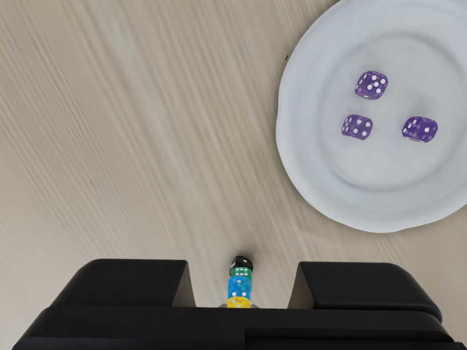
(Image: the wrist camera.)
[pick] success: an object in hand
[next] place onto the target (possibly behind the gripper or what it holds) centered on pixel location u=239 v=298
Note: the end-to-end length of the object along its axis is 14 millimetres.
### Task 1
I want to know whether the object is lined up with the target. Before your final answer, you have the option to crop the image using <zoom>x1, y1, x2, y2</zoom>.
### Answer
<zoom>190, 250, 290, 350</zoom>
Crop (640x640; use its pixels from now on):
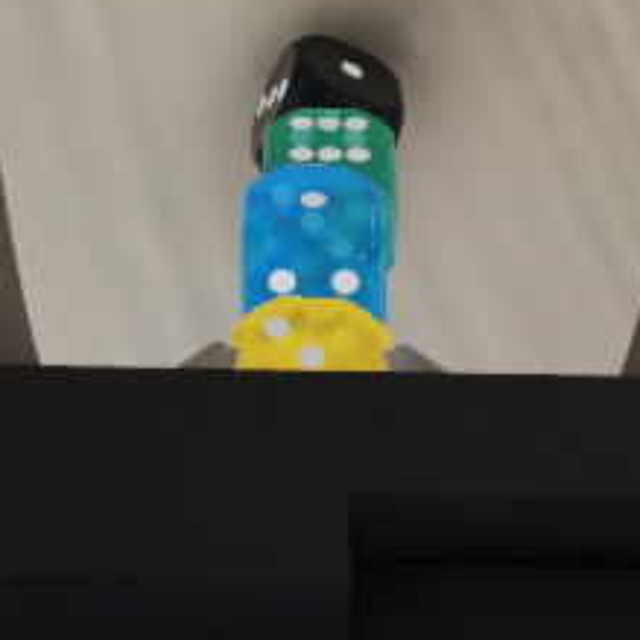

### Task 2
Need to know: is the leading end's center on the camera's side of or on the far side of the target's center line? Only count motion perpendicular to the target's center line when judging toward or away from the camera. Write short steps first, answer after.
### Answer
Leading end at (309, 345), target at (314, 309)
Gap along the axis ≈ 7.4 mm
Pushed straight on, it lands at (308, 293)
Its miss has a component of 16.8 px towards the camera
Scale that way ≈ 9.4 px/mm
Offset = 16.8 / 9.4 = 1.8 mm
Answer: camera's side

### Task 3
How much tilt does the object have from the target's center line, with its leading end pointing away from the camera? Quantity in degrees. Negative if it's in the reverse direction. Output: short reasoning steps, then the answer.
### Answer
If it were straight, the object would be seen about 37° from end-on
It's seen about 50° from end-on
Its rear end leans 50 - 37 = 13° away from the camera, so its leading end points towards the camera
Answer: -13

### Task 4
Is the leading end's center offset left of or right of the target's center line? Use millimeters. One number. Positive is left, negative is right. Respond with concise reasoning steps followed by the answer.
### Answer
Leading end at (309, 345), target at (314, 309)
Gap along the axis ≈ 7.4 mm
Pushed straight on, it lands at (308, 293)
Its miss has a component of 4.9 px left
Scale that way ≈ 10.54 px/mm
Offset = 4.9 / 10.54 = 0.5 mm
Answer: 0.5

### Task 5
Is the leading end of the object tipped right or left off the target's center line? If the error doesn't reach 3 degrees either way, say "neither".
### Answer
neither

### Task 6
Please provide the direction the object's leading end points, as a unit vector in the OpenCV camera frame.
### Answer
[0.02, -0.40, 0.91]
